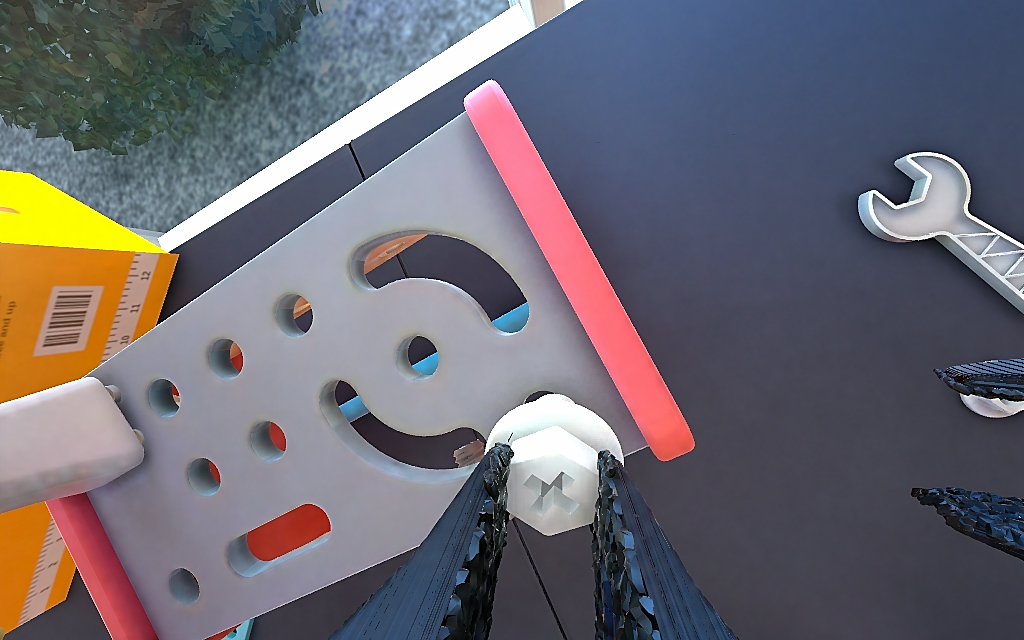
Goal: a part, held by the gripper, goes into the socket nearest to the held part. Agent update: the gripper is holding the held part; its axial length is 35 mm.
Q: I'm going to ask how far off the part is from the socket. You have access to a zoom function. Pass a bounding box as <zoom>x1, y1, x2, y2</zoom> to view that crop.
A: <zoom>490, 330, 660, 500</zoom>
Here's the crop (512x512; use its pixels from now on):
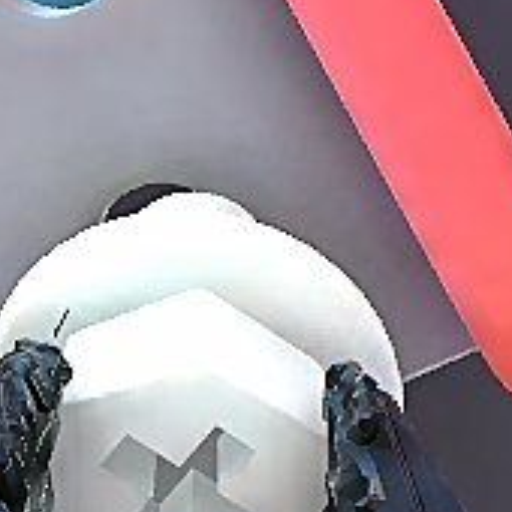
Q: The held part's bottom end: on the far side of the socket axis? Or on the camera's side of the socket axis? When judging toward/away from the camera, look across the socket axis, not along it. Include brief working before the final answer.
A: Leading end at [197, 246], socket at [163, 255]
Gap along the axis ≈ 4.6 mm
Pushed straight in, it lands at [201, 233]
Its miss has a component of 32.8 px towards the camera
Scale that way ≈ 9.07 px/mm
Offset = 32.8 / 9.07 = 3.6 mm
Answer: camera's side
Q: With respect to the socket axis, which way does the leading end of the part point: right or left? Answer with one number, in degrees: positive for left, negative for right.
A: 7
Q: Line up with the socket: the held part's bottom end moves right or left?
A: left
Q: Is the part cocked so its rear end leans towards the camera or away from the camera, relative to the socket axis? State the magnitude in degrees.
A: away, 11°
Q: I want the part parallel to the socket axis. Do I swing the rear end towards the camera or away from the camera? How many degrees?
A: towards, 11°
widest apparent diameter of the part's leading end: 134 px
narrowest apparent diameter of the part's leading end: 118 px
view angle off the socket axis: 19°
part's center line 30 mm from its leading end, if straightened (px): [166, 363]
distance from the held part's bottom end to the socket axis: 4.8 mm
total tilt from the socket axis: 13°
